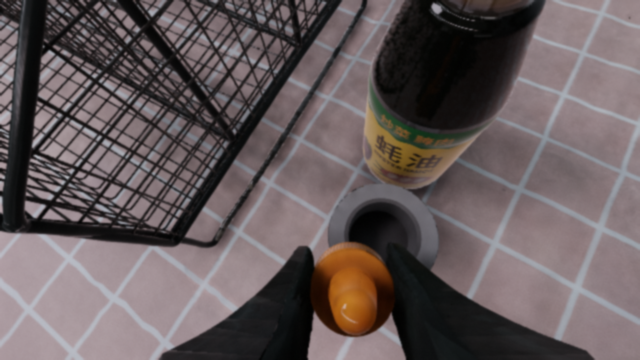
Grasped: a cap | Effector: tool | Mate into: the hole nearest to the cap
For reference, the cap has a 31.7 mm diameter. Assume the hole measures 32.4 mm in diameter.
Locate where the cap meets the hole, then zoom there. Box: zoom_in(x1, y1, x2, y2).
zoom_in(170, 90, 440, 360)
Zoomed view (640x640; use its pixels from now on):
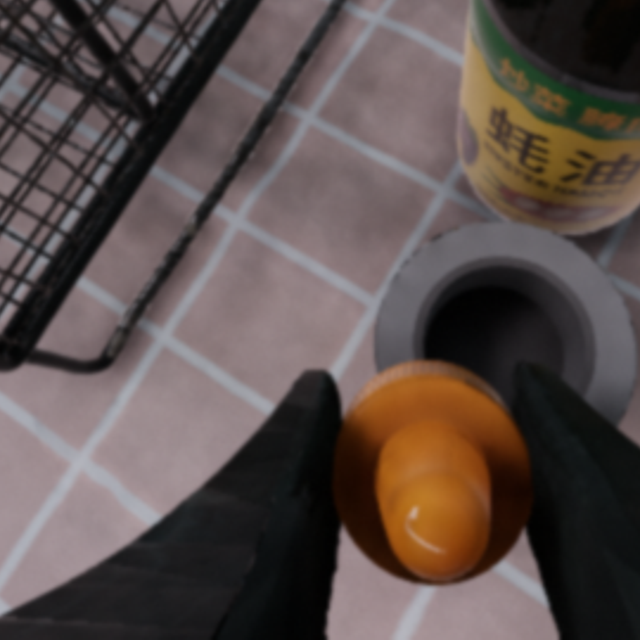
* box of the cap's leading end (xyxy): [338, 360, 520, 548]

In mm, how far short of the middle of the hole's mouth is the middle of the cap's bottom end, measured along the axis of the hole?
Unclear from nearly end-on: roughly 9 to 24 mm. A side view would settle it.
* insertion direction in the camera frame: [0.10, 0.29, 0.95]

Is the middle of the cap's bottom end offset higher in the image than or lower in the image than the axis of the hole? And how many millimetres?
20 mm lower

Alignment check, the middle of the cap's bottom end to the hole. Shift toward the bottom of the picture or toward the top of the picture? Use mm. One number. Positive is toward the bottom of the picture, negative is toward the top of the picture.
-20

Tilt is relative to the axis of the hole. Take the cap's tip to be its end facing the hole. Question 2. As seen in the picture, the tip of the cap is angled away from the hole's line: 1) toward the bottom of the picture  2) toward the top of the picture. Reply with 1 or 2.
2
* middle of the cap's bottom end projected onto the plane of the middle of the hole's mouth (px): (428, 448)

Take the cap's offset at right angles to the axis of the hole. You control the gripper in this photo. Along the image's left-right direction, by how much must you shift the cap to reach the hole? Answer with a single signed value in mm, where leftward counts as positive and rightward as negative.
-16 mm

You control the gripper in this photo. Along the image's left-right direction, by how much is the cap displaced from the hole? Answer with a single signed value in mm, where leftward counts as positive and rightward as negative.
+16 mm
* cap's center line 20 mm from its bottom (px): (431, 480)
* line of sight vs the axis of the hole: 9 degrees
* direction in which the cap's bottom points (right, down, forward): [0.09, 0.15, 0.98]
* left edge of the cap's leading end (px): (338, 452)
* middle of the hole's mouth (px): (503, 344)
